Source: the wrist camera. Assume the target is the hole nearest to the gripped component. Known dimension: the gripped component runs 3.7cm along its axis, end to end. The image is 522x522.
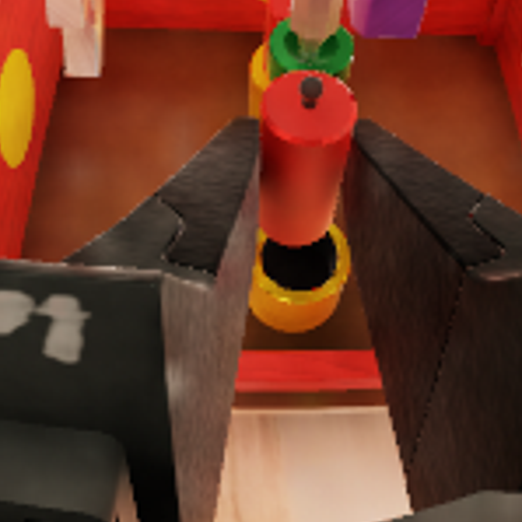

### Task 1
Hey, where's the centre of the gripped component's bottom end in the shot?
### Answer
(293, 213)
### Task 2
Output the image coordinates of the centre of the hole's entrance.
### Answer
(299, 255)
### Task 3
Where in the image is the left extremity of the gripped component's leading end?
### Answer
(255, 206)
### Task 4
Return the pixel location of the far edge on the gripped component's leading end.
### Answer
(299, 181)
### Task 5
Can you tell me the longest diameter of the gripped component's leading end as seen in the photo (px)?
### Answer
78 px
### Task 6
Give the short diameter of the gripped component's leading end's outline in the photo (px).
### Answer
66 px
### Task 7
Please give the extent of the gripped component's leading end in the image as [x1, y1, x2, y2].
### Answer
[254, 181, 332, 247]
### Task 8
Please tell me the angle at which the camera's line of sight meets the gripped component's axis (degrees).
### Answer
30°
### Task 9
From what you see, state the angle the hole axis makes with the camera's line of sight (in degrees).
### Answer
25°
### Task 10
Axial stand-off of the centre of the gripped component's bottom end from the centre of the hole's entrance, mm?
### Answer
12.9 mm
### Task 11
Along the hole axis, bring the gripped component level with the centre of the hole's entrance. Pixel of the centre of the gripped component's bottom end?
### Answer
(288, 244)
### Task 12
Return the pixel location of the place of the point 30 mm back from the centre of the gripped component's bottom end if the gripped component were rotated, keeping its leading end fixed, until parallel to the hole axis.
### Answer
(309, 117)
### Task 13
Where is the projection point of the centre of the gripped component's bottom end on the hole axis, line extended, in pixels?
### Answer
(305, 225)
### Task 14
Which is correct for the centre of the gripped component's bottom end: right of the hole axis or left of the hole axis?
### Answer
left
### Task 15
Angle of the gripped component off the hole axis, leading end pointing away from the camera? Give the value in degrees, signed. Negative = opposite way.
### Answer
-2
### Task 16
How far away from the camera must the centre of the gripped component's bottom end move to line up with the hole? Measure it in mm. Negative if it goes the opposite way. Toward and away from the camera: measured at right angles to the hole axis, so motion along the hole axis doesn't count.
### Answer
-2.1
